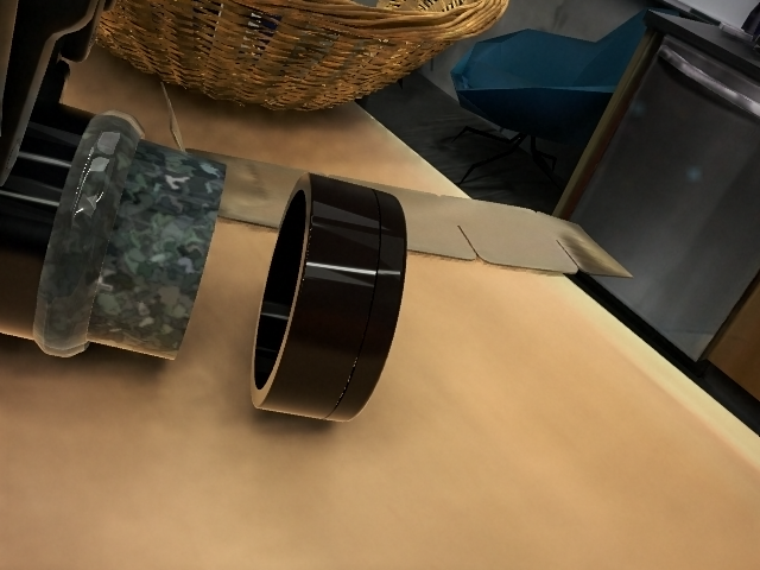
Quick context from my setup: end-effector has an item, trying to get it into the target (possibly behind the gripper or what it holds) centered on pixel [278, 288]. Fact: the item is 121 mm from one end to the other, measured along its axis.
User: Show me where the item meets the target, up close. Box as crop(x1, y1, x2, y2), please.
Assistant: crop(0, 50, 460, 510)
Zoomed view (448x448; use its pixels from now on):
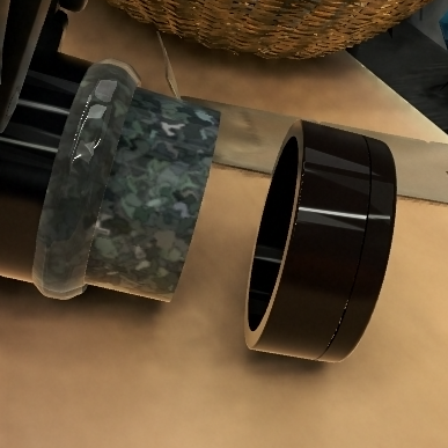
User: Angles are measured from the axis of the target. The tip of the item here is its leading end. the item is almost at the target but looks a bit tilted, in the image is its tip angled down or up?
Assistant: its tip is angled down.
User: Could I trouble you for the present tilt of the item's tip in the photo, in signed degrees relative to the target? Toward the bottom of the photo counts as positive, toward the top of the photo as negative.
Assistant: +3°
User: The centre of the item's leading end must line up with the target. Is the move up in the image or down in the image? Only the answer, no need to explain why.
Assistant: down
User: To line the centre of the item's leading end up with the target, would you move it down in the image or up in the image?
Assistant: down
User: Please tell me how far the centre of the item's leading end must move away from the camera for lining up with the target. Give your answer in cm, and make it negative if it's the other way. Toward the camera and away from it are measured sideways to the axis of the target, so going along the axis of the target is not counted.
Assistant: -0.2
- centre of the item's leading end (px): [193, 206]
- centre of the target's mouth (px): [271, 232]
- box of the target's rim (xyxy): [247, 136, 298, 330]
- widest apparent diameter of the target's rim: 198 px
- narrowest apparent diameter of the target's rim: 29 px
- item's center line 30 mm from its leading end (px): [45, 167]
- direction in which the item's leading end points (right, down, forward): [0.93, 0.25, 0.28]
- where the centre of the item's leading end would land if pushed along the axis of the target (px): [272, 222]
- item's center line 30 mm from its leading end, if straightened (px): [43, 174]
